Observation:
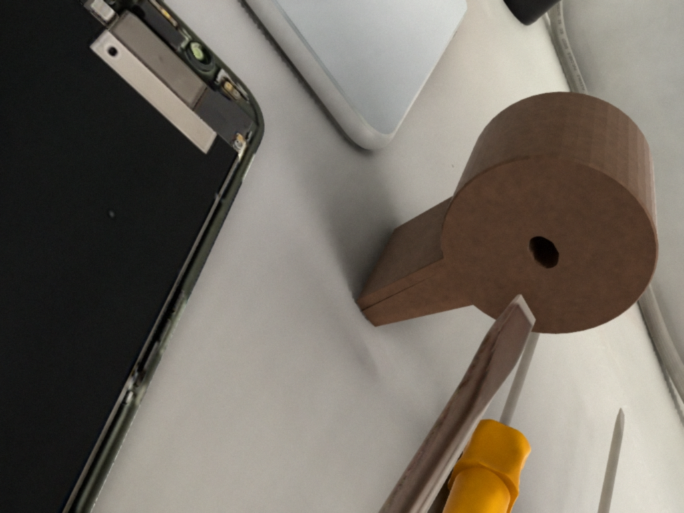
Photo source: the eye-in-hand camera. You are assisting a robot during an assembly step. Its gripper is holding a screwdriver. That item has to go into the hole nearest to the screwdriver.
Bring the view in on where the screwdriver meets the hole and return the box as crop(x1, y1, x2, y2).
crop(374, 100, 684, 410)
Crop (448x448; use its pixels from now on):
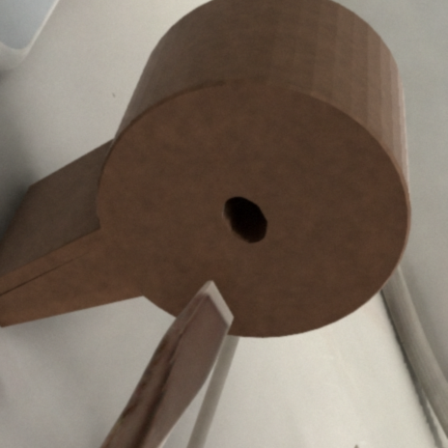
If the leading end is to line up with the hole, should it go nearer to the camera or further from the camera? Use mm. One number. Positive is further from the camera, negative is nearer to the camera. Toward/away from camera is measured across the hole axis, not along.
5.8
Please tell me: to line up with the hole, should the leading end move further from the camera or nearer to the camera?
Further
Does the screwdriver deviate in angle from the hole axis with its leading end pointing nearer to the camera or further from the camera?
Nearer
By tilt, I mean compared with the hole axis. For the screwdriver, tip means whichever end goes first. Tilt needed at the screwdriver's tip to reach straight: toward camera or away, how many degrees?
Away, 8°
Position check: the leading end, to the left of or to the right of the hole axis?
Left
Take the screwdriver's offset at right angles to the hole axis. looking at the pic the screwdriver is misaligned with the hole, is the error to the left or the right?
to the left
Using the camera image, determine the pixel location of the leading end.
x=220, y=299
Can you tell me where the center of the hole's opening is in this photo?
x=244, y=220
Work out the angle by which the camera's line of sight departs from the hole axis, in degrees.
32°
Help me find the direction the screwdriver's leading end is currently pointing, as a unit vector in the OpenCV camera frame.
[0.54, -0.58, 0.61]
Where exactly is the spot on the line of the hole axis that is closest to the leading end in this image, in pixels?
x=222, y=338
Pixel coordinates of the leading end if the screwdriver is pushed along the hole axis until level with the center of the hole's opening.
x=243, y=184
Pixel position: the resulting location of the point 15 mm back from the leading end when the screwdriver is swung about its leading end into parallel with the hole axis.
x=204, y=381
